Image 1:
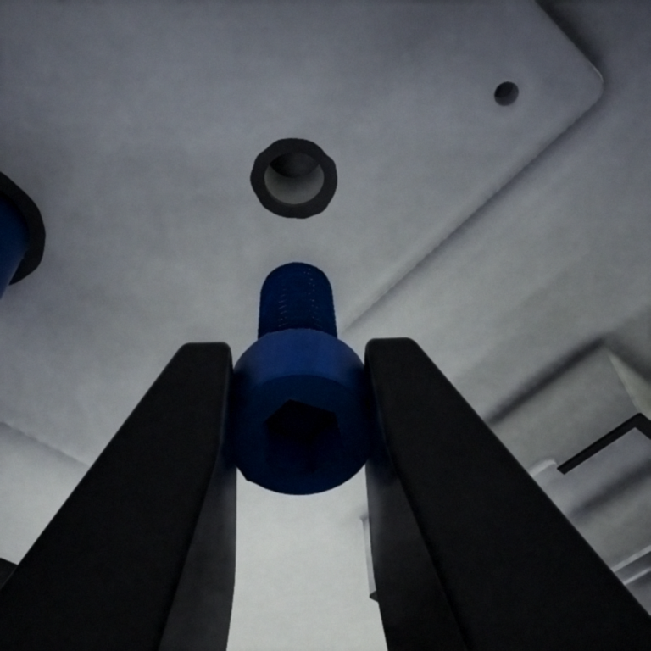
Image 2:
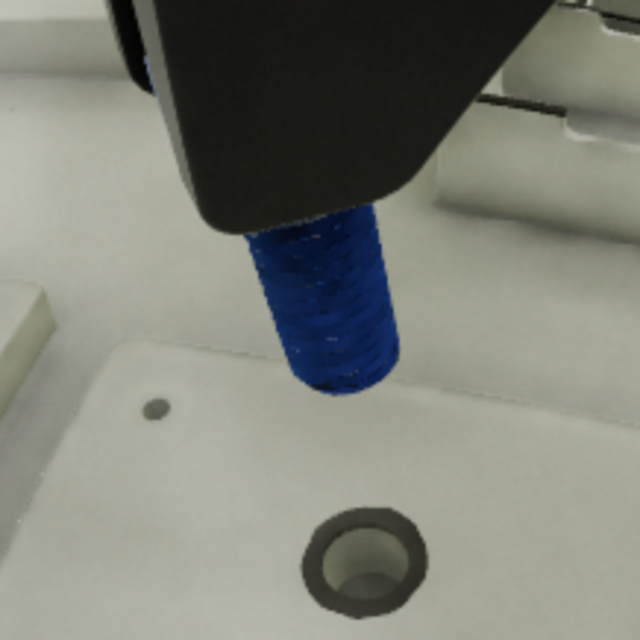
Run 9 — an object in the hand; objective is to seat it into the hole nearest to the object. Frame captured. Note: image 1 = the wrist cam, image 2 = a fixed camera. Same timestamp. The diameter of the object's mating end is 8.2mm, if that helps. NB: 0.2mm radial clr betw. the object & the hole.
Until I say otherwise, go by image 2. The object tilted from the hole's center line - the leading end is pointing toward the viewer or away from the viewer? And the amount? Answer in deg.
away, 3°
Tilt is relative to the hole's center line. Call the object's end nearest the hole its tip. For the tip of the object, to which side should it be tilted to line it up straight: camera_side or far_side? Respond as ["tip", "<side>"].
["tip", "camera_side"]
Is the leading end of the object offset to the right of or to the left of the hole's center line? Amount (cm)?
left, 0.01 cm
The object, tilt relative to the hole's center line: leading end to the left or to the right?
right
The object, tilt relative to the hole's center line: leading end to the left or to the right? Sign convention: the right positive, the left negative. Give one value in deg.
8
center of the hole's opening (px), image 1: [294, 180]
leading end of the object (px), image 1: [296, 292]
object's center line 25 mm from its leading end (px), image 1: [300, 416]
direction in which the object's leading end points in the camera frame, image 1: [-0.05, -0.48, 0.88]
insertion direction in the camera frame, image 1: [-0.04, -0.60, 0.80]
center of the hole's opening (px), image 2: [365, 560]
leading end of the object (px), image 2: [344, 352]
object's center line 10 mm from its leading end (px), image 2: [318, 255]
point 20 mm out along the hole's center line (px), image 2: [352, 433]
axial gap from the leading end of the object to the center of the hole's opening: 2.95 cm
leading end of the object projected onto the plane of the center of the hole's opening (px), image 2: [364, 560]
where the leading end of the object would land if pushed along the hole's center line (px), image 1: [294, 179]
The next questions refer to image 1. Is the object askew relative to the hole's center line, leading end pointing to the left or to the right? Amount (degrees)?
0°
